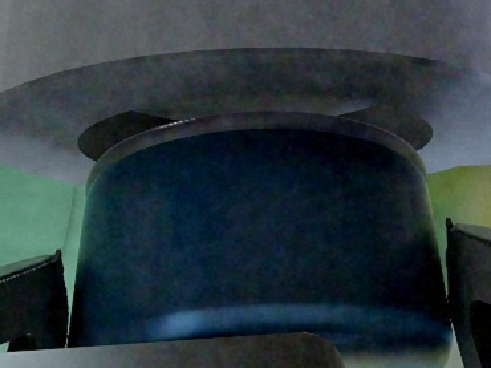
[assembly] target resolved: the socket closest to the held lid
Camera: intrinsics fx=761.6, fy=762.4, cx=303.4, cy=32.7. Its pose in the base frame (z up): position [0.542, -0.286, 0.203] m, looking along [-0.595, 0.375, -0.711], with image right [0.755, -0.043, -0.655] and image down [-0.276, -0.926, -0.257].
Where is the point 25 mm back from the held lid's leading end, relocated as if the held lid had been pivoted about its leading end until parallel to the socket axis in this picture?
(261, 310)
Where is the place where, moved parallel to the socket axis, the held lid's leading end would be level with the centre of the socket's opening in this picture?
(258, 146)
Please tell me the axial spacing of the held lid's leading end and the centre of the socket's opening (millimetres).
8 mm
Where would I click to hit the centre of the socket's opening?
(257, 147)
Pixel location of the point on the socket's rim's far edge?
(258, 181)
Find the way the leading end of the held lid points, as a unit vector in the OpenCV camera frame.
[-0.05, -0.84, 0.55]
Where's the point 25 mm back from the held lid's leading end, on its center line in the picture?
(261, 307)
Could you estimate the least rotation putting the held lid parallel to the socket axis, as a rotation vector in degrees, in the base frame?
[8, 0, -8]
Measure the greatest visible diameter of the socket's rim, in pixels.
355 px
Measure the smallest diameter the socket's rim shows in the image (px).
87 px
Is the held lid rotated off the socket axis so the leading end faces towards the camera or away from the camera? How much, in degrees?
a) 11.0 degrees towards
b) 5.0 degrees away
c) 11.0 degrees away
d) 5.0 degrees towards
c
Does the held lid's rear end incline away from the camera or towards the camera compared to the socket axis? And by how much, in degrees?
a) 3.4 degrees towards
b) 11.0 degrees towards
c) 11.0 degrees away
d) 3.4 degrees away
b
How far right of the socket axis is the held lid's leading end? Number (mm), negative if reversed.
0
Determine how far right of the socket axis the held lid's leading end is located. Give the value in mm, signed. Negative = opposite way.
0
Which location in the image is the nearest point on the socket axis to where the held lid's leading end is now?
(258, 186)
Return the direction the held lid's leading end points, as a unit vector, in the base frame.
[-0.13, 0.98, -0.14]
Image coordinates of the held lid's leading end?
(258, 185)
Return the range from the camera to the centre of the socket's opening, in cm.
16.8 cm
